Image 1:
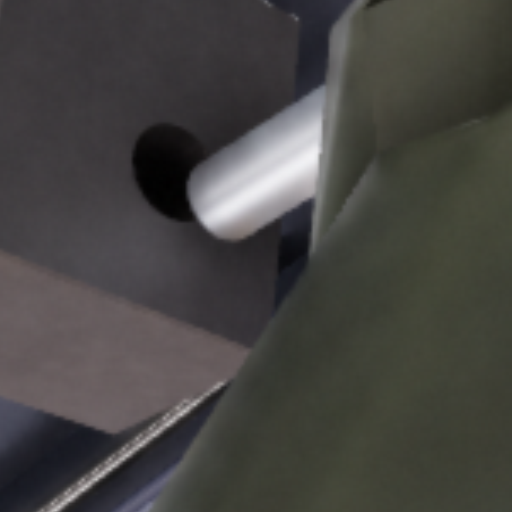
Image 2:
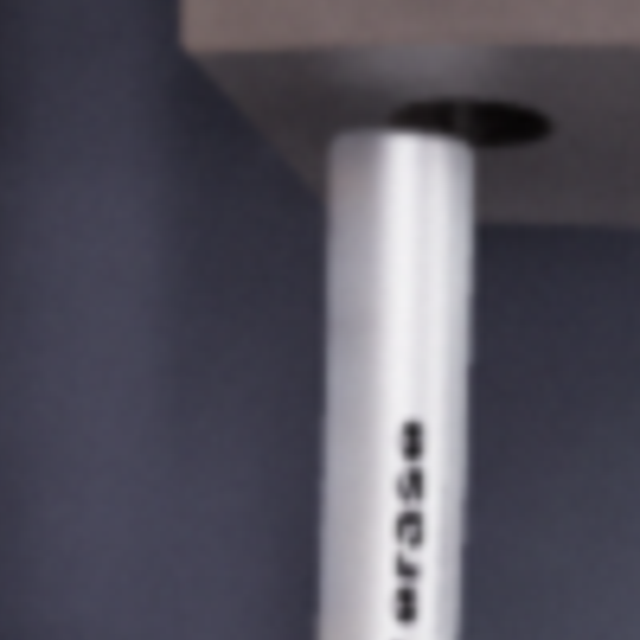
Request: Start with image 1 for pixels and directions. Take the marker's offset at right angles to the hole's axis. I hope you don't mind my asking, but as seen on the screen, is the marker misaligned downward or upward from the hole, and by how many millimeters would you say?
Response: Downward, 5.6 mm
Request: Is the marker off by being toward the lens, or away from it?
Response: Away from the lens, 1.1 mm.
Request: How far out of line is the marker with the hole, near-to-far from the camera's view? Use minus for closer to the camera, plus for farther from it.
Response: +1.1 mm
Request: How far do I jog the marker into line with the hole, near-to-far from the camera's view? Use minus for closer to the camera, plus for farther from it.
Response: -1.1 mm
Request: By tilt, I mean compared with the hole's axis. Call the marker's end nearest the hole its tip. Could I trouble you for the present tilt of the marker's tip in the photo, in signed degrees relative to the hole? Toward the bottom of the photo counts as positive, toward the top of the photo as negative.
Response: +3°
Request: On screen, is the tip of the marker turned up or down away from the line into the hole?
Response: down
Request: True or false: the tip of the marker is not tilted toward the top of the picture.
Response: True
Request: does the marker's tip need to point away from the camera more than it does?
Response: yes
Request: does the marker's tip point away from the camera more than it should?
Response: no
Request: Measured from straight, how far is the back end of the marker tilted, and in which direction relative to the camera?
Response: 6°, away from the camera
